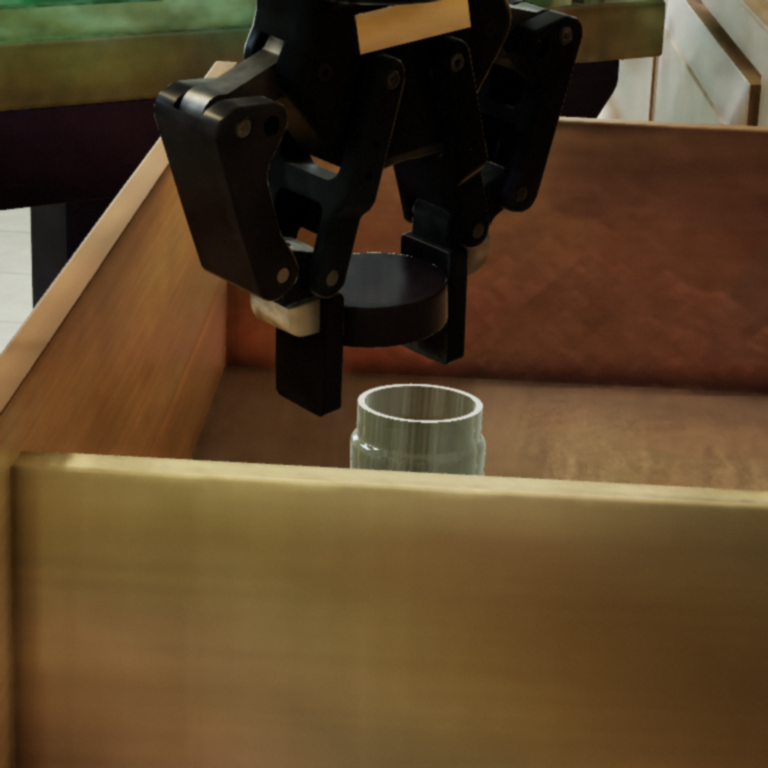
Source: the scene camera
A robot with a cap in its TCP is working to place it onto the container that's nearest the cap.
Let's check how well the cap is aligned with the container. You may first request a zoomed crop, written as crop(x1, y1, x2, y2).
crop(130, 140, 550, 560)
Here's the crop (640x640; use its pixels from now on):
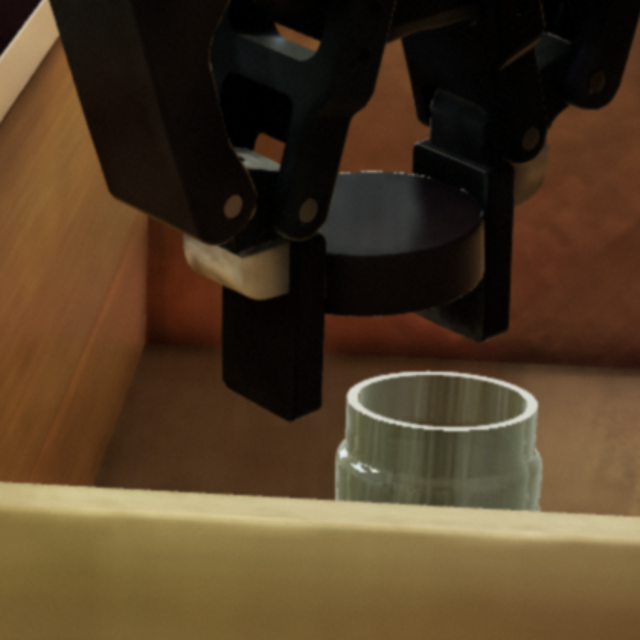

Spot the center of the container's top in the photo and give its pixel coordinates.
(442, 399)

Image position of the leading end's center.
(369, 270)

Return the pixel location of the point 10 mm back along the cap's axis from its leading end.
(368, 222)

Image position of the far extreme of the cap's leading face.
(371, 226)

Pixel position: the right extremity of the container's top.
(538, 403)

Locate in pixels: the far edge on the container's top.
(442, 370)

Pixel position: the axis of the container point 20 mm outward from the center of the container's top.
(446, 304)

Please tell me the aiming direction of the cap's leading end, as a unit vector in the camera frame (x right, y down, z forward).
[0.01, 0.91, 0.42]

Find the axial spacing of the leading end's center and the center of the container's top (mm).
32.7 mm

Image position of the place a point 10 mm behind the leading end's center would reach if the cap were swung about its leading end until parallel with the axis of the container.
(370, 220)

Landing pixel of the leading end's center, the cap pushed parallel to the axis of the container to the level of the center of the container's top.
(363, 432)

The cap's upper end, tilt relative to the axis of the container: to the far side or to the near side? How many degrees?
Near side, 8°

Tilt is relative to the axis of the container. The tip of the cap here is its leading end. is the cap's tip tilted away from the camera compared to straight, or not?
yes

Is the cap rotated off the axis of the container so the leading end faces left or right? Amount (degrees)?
Right, 3°

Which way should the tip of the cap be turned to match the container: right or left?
Left

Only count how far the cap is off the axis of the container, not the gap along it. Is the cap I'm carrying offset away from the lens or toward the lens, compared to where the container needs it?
It's offset toward the lens.

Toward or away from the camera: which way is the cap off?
Toward the camera

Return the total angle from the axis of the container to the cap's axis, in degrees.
8°
